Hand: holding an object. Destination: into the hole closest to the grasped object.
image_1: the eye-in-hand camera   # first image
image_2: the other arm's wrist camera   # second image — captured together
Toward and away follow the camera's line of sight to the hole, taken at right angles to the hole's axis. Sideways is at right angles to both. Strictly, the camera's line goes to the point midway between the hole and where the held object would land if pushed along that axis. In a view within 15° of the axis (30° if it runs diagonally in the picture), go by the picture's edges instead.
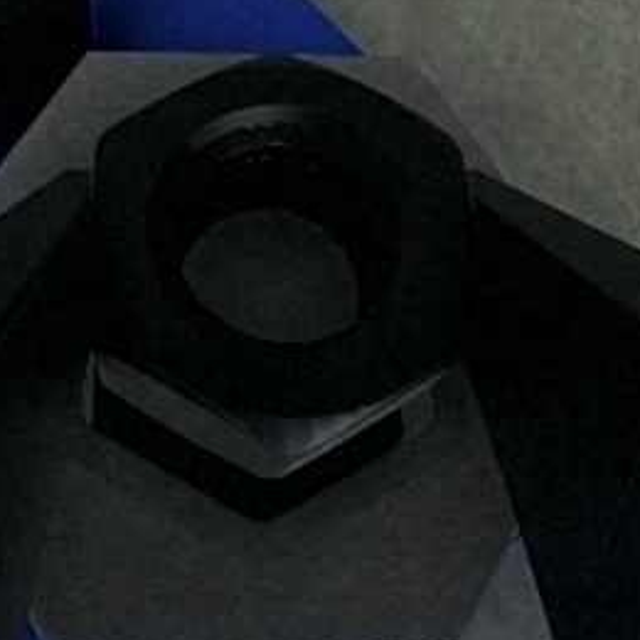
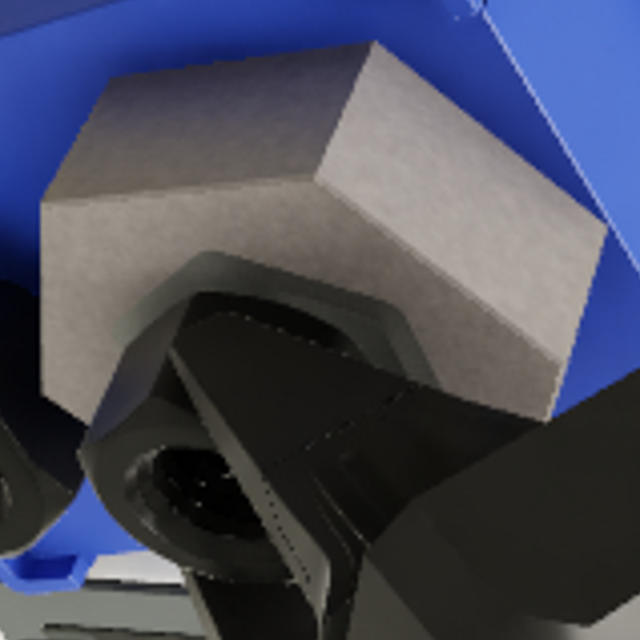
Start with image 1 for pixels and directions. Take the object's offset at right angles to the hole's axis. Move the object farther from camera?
No
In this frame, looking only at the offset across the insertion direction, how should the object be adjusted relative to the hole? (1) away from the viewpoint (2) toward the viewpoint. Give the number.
2
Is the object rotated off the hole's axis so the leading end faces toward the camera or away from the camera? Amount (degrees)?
Away, 1°
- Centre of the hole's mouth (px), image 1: [259, 329]
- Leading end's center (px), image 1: [264, 303]
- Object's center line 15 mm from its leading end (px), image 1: [277, 265]
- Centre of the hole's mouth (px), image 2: [286, 382]
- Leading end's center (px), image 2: [265, 378]
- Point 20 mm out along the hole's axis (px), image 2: [247, 477]
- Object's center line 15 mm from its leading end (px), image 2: [237, 449]
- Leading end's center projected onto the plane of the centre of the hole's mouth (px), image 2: [267, 374]
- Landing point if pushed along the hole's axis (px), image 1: [264, 304]
